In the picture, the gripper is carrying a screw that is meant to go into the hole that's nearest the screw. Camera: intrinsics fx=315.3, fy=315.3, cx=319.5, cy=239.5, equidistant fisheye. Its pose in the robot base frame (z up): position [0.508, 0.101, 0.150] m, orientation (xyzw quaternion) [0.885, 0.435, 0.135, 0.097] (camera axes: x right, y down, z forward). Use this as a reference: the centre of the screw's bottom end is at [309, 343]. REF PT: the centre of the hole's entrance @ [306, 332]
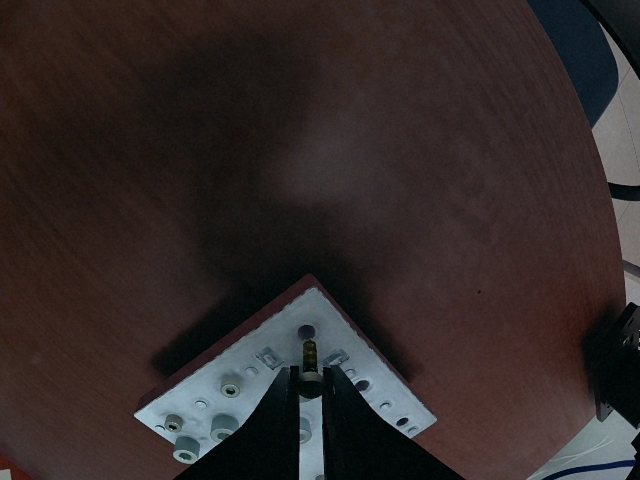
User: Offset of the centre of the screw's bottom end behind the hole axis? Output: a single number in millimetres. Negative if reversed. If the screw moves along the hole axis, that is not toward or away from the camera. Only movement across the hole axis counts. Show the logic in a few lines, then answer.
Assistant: Leading end at [309, 343], hole at [306, 332]
Gap along the axis ≈ 3.3 mm
Pushed straight in, it lands at [308, 338]
Its miss has a component of 6.0 px away from the viewer
Scale that way ≈ 2.18 px/mm
Offset = 6.0 / 2.18 = 2.8 mm
Answer: 2.8
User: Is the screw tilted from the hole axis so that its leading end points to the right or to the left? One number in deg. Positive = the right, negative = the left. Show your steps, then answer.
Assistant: Leading end at [309, 343]
20 mm back along its center line: [310, 380]
If it were straight, that would be at [317, 379]
The difference has a component of 7.0 px to the left
At about 3.19 px/mm, that's 7.0 / 3.19 = 2.2 mm
Its back end leans asin(2.2 / 20) = 6° that way, so its leading end points to the right
Answer: 6
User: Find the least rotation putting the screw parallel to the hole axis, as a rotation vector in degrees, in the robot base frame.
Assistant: [-5, 3, 0]
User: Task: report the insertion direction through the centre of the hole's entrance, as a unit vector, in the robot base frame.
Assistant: [0.00, 0.00, -1.00]
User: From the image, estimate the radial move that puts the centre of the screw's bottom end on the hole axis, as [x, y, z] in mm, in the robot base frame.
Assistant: [-2.6, 1.0, 0.0]
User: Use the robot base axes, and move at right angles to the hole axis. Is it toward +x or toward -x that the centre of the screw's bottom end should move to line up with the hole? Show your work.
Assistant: Move to the right ≈ -0.3 mm, along [0.46, 0.89, 0.00]
Move away from the viewer ≈ -2.8 mm, along [0.89, -0.46, 0.00]
x: -0.3 × 0.46 + -2.8 × 0.89 = -2.6 mm
Answer: -x
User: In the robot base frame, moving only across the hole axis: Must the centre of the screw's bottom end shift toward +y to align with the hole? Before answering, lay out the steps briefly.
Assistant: Move to the right ≈ -0.3 mm, along [0.46, 0.89, 0.00]
Move away from the viewer ≈ -2.8 mm, along [0.89, -0.46, 0.00]
y: -0.3 × 0.89 + -2.8 × -0.46 = 1.0 mm
Answer: Yes
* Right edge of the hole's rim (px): [315, 330]
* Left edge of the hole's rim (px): [297, 334]
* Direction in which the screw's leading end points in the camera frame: [-0.05, -0.30, 0.95]
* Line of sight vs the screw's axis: 36°
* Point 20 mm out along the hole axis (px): [313, 366]
